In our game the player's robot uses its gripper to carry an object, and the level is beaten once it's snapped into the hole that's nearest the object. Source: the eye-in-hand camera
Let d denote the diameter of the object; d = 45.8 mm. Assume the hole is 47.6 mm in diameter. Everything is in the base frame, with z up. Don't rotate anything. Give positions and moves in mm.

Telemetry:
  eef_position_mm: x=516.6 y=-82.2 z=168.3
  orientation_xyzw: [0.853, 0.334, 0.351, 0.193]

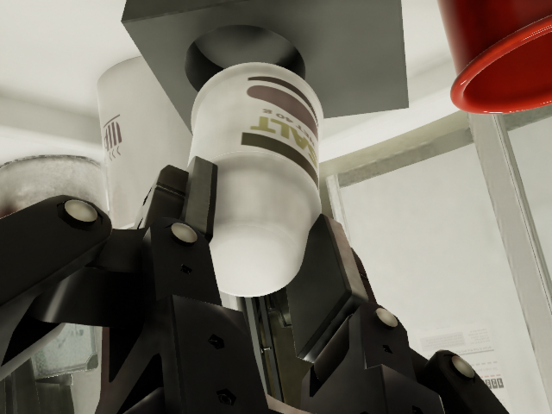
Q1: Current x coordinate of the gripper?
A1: 516.6
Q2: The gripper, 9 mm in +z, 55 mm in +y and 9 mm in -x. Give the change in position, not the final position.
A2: x=-9.0 y=55.0 z=9.0
